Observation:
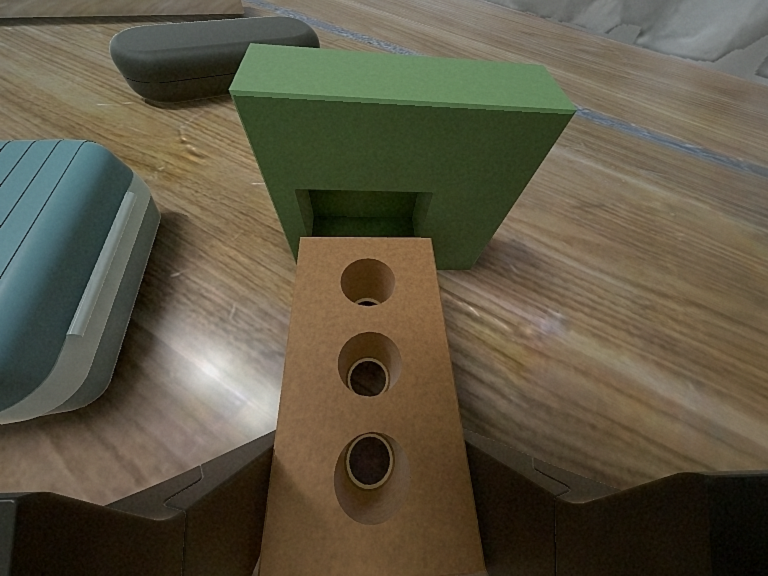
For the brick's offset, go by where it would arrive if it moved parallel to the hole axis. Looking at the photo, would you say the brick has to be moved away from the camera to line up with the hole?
No
